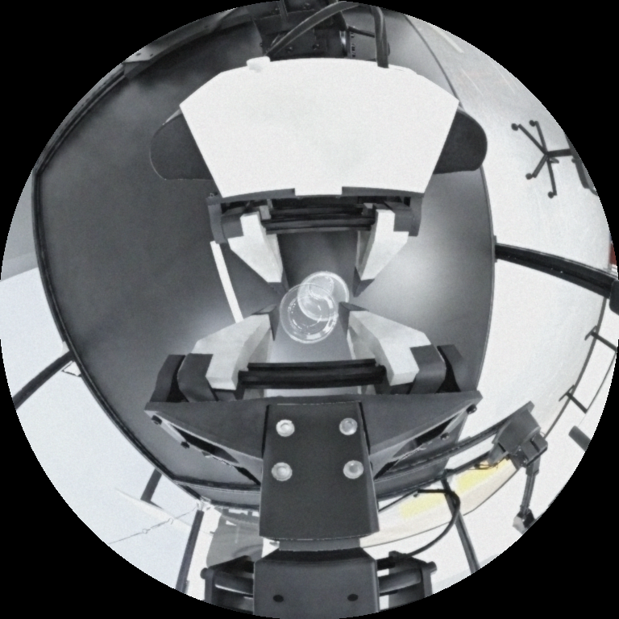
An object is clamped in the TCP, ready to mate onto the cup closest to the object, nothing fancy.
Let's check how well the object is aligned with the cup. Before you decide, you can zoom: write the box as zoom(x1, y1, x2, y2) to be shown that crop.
zoom(250, 230, 370, 350)
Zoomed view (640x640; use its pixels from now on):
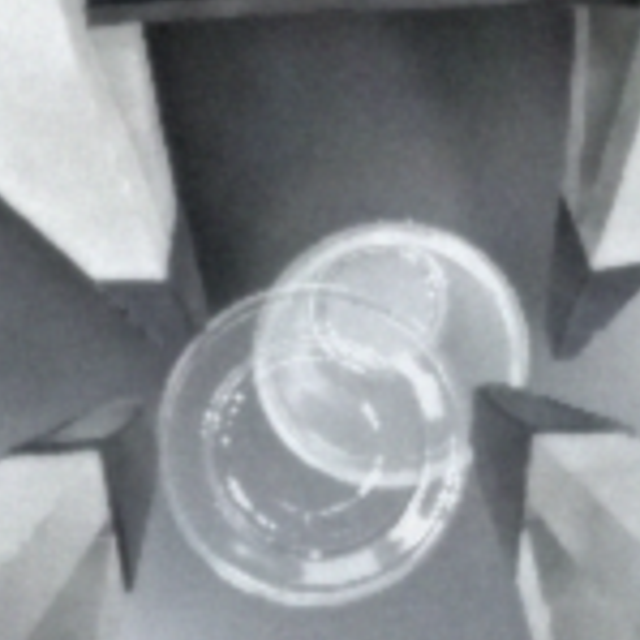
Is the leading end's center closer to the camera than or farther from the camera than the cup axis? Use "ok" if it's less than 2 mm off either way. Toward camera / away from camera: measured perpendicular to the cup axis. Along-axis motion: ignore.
farther
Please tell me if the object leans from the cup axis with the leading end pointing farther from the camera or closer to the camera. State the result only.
farther
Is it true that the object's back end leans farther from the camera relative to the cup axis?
no
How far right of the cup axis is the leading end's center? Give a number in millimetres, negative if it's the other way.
-13
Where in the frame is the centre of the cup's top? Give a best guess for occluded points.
[392, 361]
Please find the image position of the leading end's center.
[314, 445]
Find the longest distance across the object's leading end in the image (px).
322 px
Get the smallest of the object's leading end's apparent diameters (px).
314 px
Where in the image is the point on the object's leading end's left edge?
[154, 462]
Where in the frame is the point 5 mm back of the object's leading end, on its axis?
[314, 447]
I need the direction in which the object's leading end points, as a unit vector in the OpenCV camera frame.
[0.00, -0.03, 1.00]
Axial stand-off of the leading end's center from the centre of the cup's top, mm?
13 mm
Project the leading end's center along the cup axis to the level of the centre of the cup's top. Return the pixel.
[313, 414]
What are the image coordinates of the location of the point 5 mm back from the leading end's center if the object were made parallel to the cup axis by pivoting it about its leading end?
[314, 457]
